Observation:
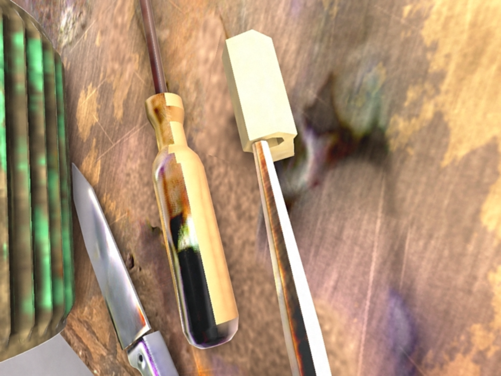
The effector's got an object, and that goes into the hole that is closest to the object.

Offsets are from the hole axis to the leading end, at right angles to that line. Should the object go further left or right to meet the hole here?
right
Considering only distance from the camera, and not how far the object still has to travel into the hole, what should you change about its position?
Move it farther from the camera
